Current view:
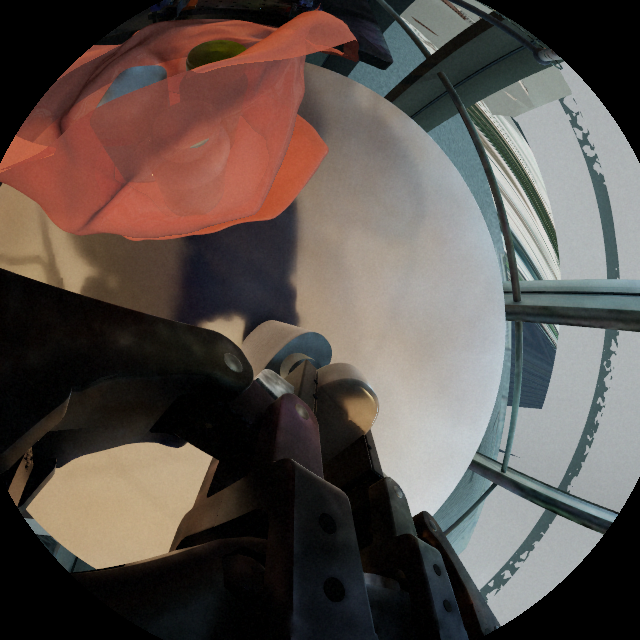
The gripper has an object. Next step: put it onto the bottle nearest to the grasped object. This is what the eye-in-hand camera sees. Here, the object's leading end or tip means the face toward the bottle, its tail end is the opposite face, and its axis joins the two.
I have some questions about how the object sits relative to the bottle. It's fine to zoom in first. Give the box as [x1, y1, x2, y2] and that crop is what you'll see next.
[250, 350, 390, 490]
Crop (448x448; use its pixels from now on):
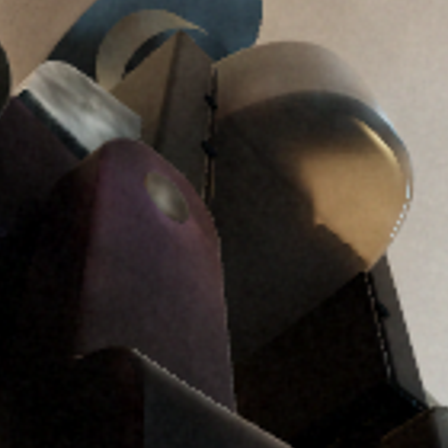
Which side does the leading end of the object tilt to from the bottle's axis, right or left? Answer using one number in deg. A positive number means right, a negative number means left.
22
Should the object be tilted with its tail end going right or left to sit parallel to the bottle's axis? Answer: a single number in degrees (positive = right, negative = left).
22
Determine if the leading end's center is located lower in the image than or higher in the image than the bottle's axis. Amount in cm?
lower, 0.91 cm
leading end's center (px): (224, 179)
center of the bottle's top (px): (179, 87)
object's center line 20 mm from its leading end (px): (229, 254)
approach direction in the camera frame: [-0.40, -0.07, 0.91]
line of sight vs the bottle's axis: 27 degrees
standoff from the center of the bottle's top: 1.38 cm
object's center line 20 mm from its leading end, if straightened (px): (296, 243)
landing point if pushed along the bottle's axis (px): (187, 144)
